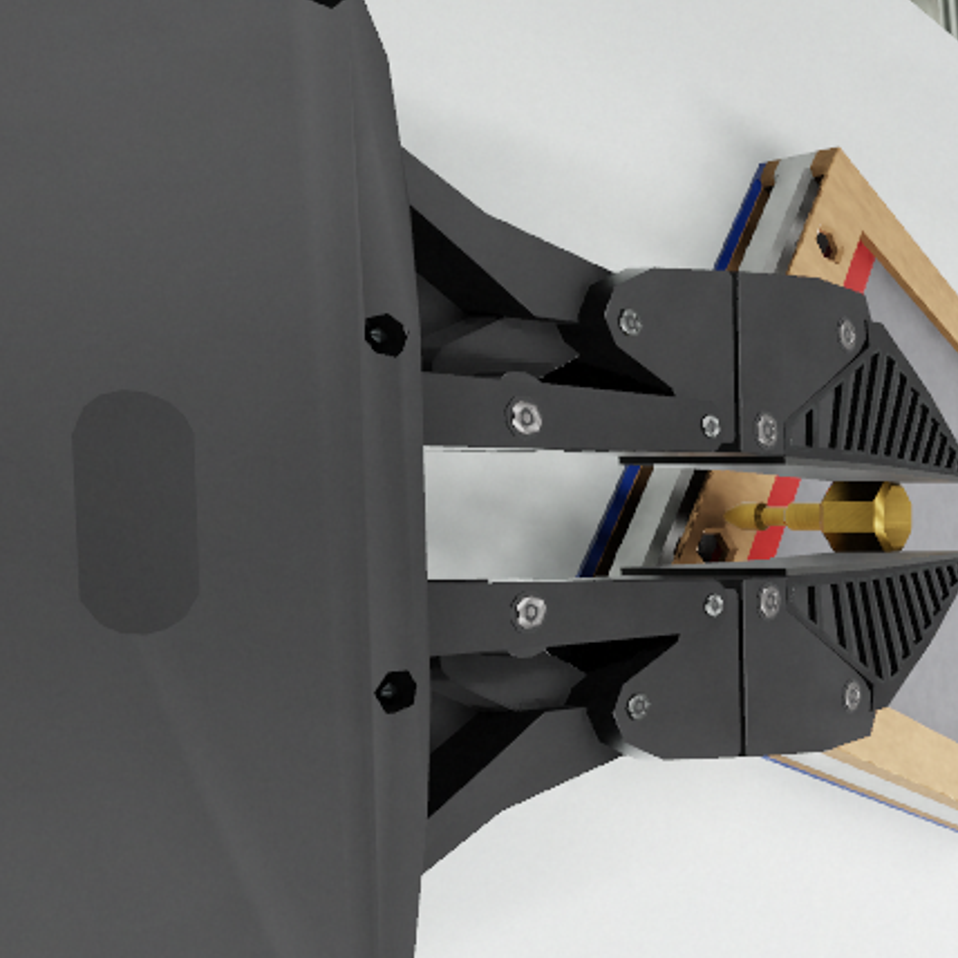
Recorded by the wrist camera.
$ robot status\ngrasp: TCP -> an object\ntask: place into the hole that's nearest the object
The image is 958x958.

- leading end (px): (726, 516)
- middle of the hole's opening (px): (717, 549)
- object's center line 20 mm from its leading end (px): (820, 516)
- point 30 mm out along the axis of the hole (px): (841, 535)
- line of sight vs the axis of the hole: 45 degrees
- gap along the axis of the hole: 1 mm
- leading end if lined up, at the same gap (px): (721, 548)
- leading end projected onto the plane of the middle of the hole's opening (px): (722, 517)
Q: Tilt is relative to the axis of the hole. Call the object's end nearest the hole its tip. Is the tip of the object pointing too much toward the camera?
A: Yes
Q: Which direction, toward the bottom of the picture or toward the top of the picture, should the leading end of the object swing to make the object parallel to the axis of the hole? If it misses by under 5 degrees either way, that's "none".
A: down
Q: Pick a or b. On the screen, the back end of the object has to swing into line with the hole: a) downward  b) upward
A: b
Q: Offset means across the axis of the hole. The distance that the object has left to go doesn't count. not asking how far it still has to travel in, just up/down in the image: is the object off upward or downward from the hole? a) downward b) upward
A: b
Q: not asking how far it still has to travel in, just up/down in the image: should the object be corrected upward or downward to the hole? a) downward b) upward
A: a
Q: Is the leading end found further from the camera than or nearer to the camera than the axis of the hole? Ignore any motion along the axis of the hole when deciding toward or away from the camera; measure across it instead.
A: further
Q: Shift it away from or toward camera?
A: Toward
